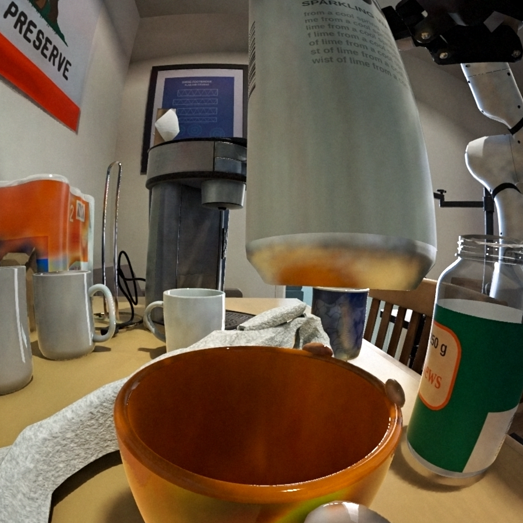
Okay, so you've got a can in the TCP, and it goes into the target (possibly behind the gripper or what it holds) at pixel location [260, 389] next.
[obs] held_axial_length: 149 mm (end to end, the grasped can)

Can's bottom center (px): (340, 287)
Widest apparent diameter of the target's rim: 265 px
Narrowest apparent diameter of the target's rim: 136 px
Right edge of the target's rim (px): (388, 397)
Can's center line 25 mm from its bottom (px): (340, 206)
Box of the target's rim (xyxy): [126, 347, 390, 483]
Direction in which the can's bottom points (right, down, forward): [-0.03, 1.00, 0.06]
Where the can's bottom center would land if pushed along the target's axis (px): (329, 382)
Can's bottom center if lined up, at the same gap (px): (265, 287)
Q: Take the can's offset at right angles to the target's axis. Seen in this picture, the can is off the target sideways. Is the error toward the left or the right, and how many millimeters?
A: Toward the right, 22 mm
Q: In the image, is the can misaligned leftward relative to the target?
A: No
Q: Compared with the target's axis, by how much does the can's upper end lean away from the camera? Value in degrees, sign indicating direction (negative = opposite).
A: 6
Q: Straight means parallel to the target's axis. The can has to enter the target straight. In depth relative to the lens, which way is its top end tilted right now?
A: Away from the lens
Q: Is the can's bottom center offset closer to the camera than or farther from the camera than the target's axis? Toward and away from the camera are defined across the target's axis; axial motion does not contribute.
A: Farther
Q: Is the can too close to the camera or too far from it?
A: Too far
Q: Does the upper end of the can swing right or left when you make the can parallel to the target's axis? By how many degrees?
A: 1 deg right
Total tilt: 6 deg
